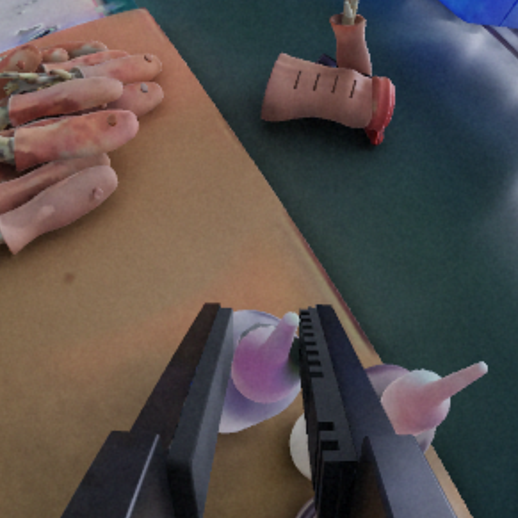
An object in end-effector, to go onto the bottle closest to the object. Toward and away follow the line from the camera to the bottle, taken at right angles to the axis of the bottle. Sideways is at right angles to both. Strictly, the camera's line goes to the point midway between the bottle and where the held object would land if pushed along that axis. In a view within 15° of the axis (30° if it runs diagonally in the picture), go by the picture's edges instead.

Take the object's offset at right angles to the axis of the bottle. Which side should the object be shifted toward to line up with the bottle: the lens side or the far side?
the far side

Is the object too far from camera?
No

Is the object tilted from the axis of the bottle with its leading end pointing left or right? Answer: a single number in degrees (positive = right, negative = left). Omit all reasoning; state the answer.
1

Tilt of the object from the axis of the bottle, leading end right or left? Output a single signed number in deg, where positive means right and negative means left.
1
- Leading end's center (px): (264, 370)
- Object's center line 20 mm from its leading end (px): (276, 345)
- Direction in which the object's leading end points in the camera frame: [-0.18, 0.34, 0.92]
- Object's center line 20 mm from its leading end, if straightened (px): (278, 346)
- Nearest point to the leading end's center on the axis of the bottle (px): (264, 344)
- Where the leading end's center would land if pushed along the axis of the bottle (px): (263, 372)
